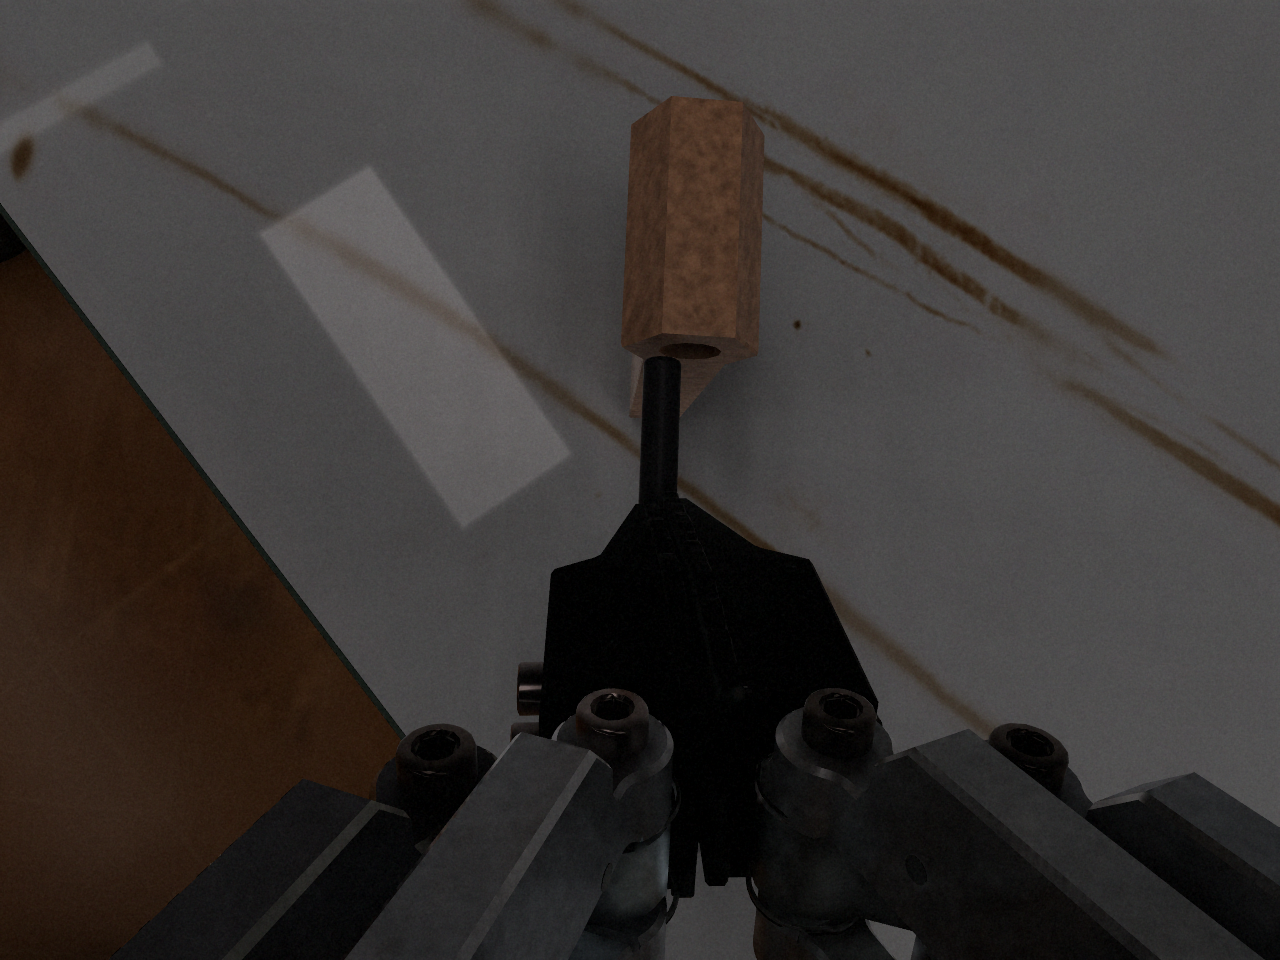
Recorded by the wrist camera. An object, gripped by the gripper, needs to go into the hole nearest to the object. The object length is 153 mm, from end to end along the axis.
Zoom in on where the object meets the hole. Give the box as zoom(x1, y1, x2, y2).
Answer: zoom(530, 300, 800, 570)
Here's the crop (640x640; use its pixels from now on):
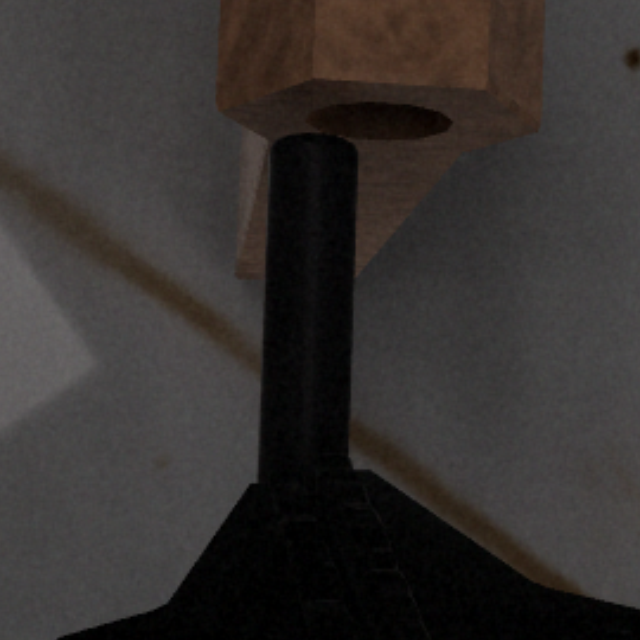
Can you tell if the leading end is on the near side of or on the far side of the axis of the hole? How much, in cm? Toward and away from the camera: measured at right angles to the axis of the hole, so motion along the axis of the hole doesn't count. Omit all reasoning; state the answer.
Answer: 0.3 cm to the near side
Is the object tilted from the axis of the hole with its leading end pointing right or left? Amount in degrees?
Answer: 0 degrees
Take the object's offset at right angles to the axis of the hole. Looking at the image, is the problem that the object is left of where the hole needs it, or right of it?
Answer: It's left of it.
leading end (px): [314, 140]
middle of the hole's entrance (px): [379, 122]
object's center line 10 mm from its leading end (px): [308, 295]
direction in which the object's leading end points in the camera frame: [0.04, -0.99, 0.10]
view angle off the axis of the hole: 75 degrees
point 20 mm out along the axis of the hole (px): [367, 425]
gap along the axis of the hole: 0.2 cm
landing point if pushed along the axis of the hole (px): [315, 107]
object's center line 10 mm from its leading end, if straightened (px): [307, 294]
